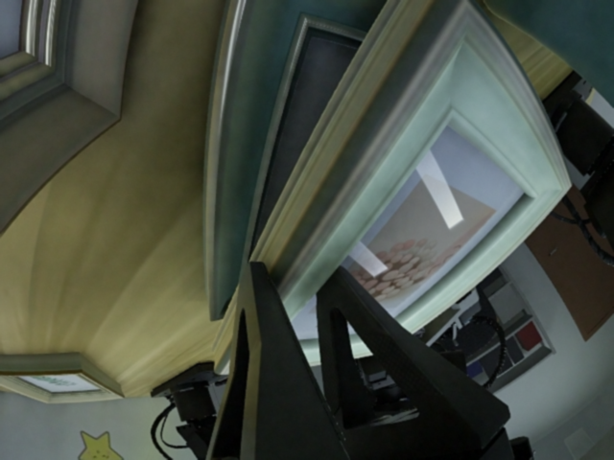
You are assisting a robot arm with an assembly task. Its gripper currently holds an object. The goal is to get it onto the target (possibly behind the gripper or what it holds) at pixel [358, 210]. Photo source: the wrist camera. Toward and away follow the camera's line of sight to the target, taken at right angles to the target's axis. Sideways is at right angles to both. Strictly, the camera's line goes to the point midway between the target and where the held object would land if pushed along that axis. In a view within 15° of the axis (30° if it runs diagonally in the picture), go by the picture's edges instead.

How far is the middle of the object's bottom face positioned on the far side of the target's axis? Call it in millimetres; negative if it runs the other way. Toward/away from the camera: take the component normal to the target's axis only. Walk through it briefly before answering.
Leading end at (390, 263), target at (358, 210)
Gap along the axis ≈ 26.2 mm
Pushed straight on, it lands at (365, 224)
Its miss has a component of 15.5 px away from the camera
Scale that way ≈ 0.89 px/mm
Offset = 15.5 / 0.89 = 17.4 mm
Answer: 17.4

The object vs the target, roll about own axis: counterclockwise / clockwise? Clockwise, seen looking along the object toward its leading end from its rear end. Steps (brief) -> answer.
Across its leading end, its midline runs from (308, 342) to (520, 104)
Matched to the target, that would run from (329, 339) to (501, 84)
So it's rolled about 11° clockwise
Answer: clockwise

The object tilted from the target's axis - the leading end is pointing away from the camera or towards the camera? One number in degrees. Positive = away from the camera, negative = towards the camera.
11

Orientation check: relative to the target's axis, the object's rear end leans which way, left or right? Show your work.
Leading end at (390, 263)
20 mm back along its center line: (408, 296)
If it were straight, that would be at (411, 296)
The difference has a component of 2.8 px left
At about 2.09 px/mm, that's 2.8 / 2.09 = 1.3 mm
Its rear end leans asin(1.3 / 20) = 4° that way, so its leading end points right
Answer: left
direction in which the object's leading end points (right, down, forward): [-0.26, -0.72, 0.65]
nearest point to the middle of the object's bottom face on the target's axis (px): (387, 253)
